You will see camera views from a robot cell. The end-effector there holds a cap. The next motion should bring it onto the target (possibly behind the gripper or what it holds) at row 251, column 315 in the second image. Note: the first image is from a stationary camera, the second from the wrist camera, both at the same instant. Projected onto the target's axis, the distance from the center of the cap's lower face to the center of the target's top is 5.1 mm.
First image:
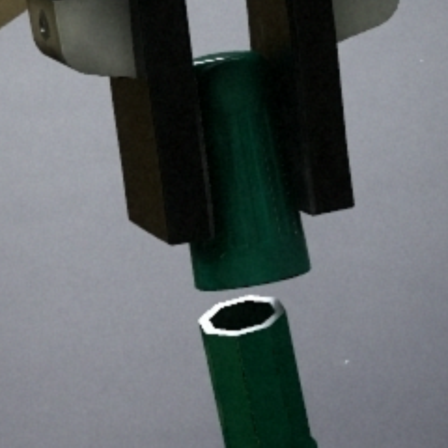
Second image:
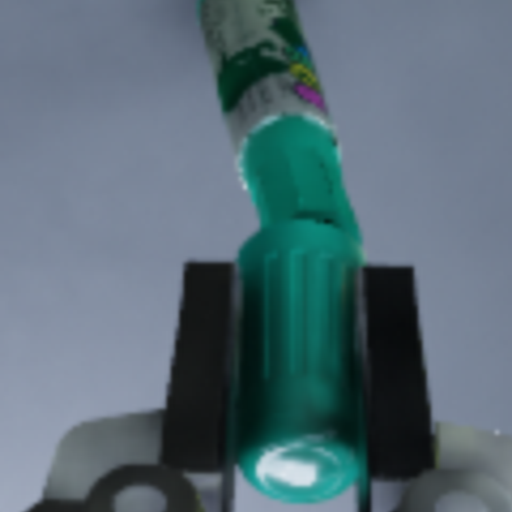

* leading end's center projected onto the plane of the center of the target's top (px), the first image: [259, 311]
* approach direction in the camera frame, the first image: [0.18, 0.93, 0.34]

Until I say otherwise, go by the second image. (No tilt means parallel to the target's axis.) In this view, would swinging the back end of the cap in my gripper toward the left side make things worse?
Yes

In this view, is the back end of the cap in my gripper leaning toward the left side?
Yes
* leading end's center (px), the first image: [252, 279]

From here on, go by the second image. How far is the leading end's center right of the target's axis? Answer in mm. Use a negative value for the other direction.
-2.4

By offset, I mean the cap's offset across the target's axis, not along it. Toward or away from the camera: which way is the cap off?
Toward the camera

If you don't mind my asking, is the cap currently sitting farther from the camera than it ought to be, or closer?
closer
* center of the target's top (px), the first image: [242, 315]
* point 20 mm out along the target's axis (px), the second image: [337, 325]
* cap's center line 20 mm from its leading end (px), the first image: [230, 144]
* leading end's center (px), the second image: [301, 267]
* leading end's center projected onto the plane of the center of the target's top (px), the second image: [296, 249]
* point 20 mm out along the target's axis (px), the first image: [216, 191]

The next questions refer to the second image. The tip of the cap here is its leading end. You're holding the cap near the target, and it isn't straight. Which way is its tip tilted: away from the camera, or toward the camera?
toward
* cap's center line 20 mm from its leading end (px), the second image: [301, 384]
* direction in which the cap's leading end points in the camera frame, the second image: [0.06, -0.59, 0.80]
